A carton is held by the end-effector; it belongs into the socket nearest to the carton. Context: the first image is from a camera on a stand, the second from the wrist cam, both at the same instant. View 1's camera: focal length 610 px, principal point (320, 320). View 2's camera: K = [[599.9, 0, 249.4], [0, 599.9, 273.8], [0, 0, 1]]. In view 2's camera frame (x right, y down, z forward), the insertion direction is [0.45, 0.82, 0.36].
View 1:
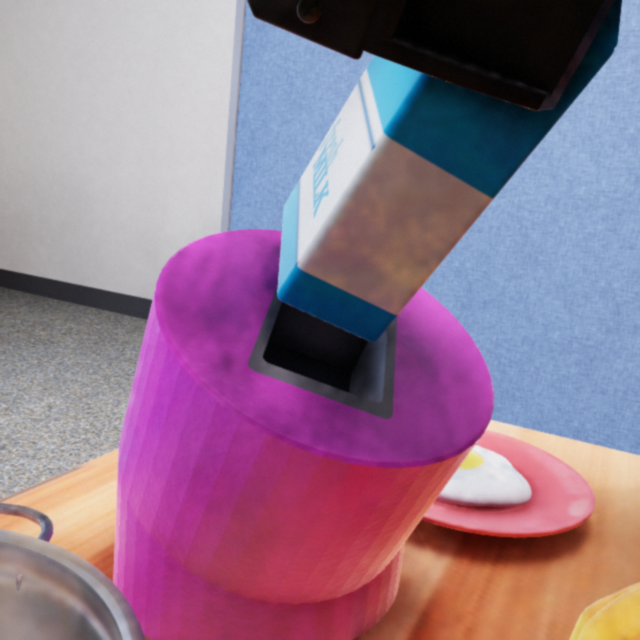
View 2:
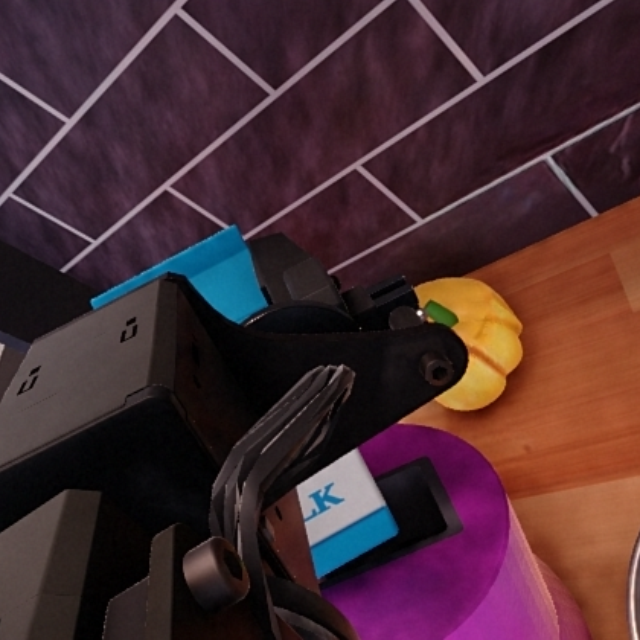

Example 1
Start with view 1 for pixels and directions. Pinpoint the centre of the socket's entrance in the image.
(334, 323)
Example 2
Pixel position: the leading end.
(324, 271)
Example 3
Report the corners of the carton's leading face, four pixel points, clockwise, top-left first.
(281, 207), (362, 248), (375, 347), (274, 301)
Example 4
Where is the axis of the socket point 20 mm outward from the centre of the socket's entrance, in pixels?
(366, 254)
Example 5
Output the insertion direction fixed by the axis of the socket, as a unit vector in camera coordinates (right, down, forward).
[-0.34, 0.77, 0.55]
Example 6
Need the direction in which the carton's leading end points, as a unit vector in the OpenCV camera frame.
[-0.50, 0.69, 0.52]
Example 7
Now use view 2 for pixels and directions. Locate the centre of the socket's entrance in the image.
(363, 523)
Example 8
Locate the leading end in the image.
(319, 546)
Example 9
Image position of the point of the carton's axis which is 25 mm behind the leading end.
(281, 476)
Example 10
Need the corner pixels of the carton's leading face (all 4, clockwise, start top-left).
(247, 556), (371, 487), (402, 534), (258, 614)
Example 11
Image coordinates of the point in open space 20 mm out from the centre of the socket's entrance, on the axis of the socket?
(336, 477)
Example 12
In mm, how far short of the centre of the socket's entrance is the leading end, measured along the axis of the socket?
5 mm
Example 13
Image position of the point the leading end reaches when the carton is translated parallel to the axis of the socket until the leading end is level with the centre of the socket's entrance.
(326, 557)
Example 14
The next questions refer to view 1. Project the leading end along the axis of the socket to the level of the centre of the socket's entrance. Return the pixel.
(317, 287)
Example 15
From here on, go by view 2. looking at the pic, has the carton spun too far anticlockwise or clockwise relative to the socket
anticlockwise
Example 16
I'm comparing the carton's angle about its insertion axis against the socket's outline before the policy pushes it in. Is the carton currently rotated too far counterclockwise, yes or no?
Yes.
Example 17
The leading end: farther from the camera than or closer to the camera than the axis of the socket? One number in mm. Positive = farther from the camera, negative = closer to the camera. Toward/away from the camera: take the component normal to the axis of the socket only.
-3
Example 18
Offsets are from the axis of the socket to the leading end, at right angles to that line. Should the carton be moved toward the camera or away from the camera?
away from the camera
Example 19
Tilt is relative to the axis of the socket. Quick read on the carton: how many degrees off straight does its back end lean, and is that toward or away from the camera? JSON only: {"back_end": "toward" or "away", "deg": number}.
{"back_end": "away", "deg": 10.5}
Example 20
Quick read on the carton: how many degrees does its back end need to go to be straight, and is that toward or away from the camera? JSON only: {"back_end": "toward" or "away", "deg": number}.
{"back_end": "toward", "deg": 10.5}
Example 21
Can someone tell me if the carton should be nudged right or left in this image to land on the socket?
It should be nudged right.
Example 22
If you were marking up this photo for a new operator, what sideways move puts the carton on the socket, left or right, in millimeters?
Right, 14 mm
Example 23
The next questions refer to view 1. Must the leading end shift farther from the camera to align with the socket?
No
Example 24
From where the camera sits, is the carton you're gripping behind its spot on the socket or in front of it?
Behind
